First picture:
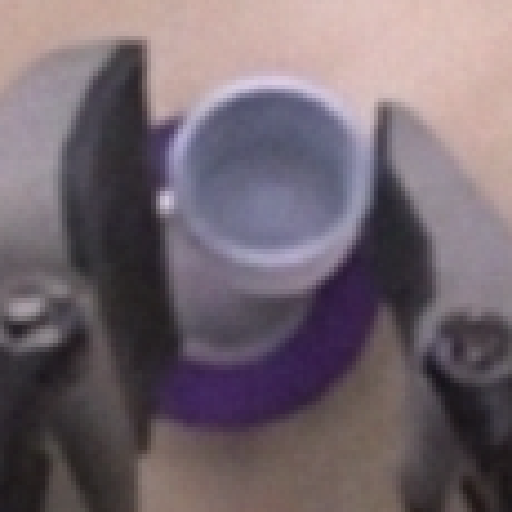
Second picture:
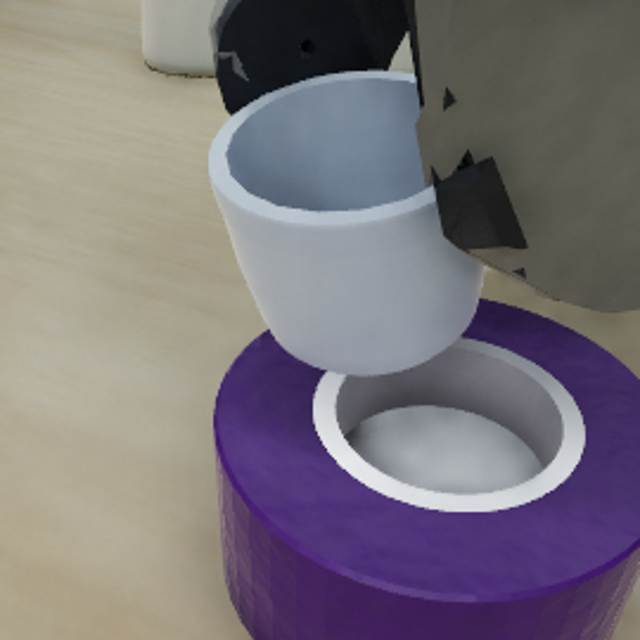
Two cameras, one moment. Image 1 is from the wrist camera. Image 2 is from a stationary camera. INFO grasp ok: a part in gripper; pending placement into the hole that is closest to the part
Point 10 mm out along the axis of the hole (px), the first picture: (218, 264)
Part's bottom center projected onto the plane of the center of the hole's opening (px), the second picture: (363, 392)
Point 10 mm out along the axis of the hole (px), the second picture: (461, 348)
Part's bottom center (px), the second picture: (372, 302)
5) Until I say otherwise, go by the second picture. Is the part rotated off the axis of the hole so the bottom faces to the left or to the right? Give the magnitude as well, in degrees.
Right, 9.7°
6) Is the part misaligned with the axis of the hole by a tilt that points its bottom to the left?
No
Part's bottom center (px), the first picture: (273, 224)
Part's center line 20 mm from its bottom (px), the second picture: (352, 159)
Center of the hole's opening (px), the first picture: (221, 268)
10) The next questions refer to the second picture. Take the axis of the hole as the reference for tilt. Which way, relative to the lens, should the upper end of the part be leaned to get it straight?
Away from the lens
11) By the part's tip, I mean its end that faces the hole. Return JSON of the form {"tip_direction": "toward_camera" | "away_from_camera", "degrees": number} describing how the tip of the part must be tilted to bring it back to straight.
{"tip_direction": "toward_camera", "degrees": 11.1}
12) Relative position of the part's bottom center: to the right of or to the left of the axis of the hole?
Left
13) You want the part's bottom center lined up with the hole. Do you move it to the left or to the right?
Right
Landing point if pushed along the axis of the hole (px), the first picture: (273, 232)
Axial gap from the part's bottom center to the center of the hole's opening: 13.6 mm
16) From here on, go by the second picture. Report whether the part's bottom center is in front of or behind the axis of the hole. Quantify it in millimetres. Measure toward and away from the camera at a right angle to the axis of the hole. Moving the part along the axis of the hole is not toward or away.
Behind, 1.7 mm
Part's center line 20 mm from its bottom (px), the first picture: (271, 174)
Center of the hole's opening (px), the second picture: (450, 412)
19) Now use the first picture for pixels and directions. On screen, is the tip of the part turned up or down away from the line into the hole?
down
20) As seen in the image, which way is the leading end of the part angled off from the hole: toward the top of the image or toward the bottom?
bottom
